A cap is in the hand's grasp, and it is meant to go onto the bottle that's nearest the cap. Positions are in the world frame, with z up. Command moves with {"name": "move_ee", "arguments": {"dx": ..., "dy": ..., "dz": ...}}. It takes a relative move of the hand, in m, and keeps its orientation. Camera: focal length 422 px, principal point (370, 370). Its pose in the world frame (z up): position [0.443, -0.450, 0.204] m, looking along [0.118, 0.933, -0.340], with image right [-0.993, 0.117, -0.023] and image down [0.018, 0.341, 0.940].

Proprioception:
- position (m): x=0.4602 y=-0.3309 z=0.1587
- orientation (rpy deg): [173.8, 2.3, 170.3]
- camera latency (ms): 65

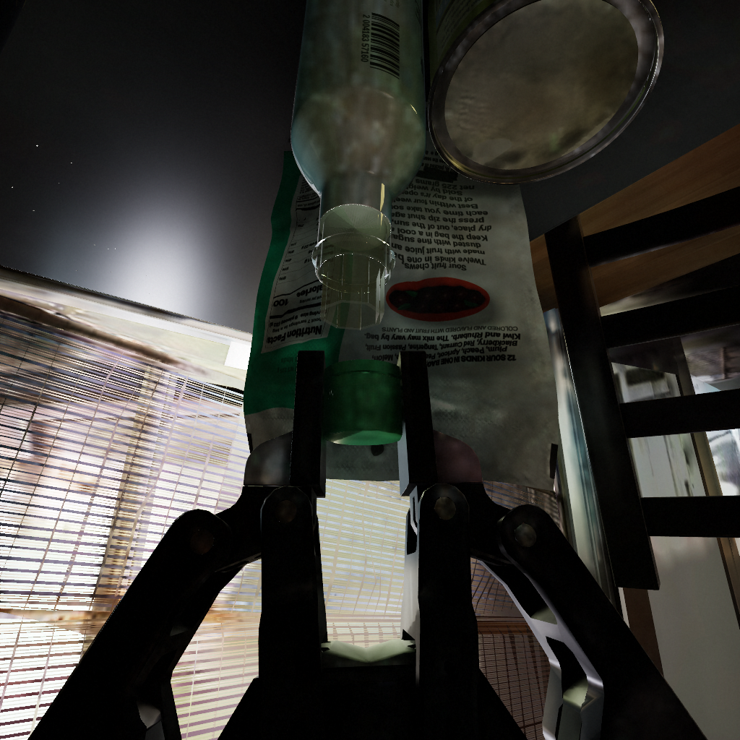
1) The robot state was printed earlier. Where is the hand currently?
x=0.4602 y=-0.3309 z=0.1587

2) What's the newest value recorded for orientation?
[173.8, 2.3, 170.3]

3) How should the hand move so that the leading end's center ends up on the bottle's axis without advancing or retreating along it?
{"name": "move_ee", "arguments": {"dx": 0.0035, "dy": -0.0056, "dz": 0.0000}}
